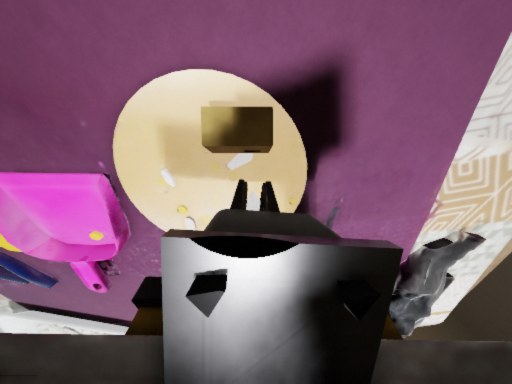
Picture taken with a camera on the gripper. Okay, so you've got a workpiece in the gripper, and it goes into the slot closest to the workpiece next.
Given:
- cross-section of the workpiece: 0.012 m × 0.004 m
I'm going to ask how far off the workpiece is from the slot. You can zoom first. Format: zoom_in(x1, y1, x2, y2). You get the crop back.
zoom_in(200, 120, 310, 230)
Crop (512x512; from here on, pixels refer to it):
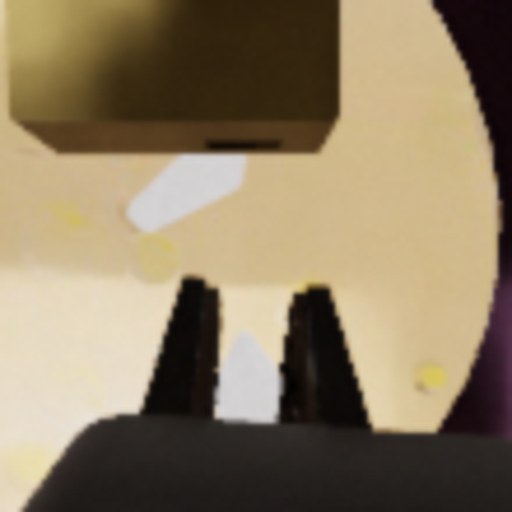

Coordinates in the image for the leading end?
(244, 331)

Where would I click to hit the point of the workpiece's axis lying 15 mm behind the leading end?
(247, 413)

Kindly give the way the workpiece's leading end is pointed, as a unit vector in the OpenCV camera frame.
[-0.04, -1.00, -0.09]

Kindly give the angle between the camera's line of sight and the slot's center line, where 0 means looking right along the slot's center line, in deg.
78°

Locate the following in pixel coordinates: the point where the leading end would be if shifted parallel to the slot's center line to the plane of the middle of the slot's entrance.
(242, 134)

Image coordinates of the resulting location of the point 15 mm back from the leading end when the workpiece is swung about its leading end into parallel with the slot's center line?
(245, 414)

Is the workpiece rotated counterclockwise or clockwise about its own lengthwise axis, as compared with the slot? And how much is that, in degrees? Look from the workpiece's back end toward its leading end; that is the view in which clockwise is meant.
Unclear from this view: somewhere between 3° clockwise and 30° counterclockwise. A closer look or another angle would help.

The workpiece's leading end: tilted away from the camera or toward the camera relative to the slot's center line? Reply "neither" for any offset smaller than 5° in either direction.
neither

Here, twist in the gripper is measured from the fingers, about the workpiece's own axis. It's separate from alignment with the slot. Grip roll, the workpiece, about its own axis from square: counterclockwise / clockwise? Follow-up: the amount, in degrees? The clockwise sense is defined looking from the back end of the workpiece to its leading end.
Hard to tell from this view: somewhere between 19° clockwise and 14° counterclockwise. I'd look again from closer, or from another side.

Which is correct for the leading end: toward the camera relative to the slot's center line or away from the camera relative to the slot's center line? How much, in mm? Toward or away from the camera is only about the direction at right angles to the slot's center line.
Unclear from this view: somewhere between 12.0 mm toward and 6.0 mm away. I'd look again from closer, or from another side.

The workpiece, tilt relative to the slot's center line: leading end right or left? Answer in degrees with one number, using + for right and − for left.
-2
